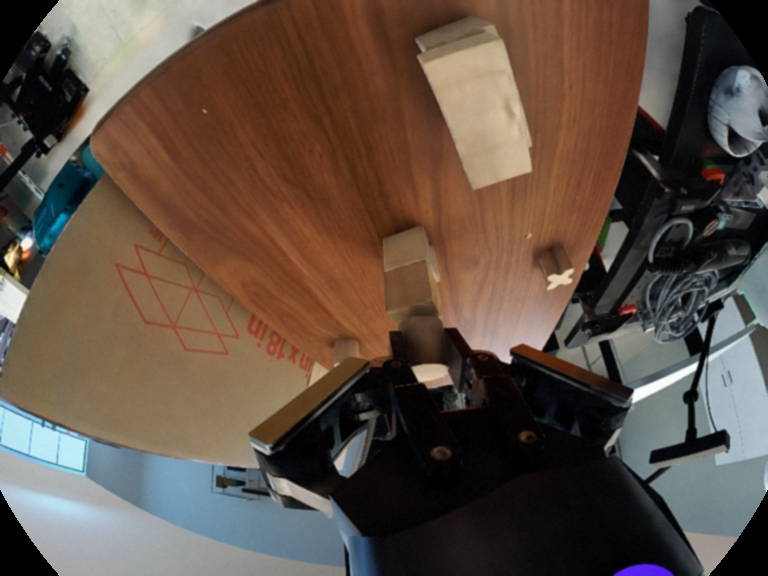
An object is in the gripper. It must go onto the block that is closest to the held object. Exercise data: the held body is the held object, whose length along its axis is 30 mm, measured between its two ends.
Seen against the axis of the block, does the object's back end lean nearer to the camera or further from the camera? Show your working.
Leading end at (420, 327)
30 mm back along its center line: (425, 373)
If it were straight, that would be at (425, 374)
The difference has a component of 0.8 px nearer to the camera
At about 0.5 px/mm, that's 0.8 / 0.5 = 1.6 mm
Its back end leans asin(1.6 / 30) = 3° that way, so its leading end points further from the camera
Answer: nearer
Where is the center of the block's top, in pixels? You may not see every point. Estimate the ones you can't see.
(415, 317)
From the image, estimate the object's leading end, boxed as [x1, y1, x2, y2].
[396, 314, 443, 337]
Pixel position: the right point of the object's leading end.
(443, 324)
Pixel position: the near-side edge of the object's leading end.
(418, 315)
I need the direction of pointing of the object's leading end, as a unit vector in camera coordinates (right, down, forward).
[-0.05, -0.80, 0.60]
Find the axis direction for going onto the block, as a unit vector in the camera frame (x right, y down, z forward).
[-0.05, -0.83, 0.56]
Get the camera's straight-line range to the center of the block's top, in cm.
18.3 cm
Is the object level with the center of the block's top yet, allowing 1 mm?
no
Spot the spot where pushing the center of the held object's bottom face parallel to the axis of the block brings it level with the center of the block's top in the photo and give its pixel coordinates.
(419, 318)
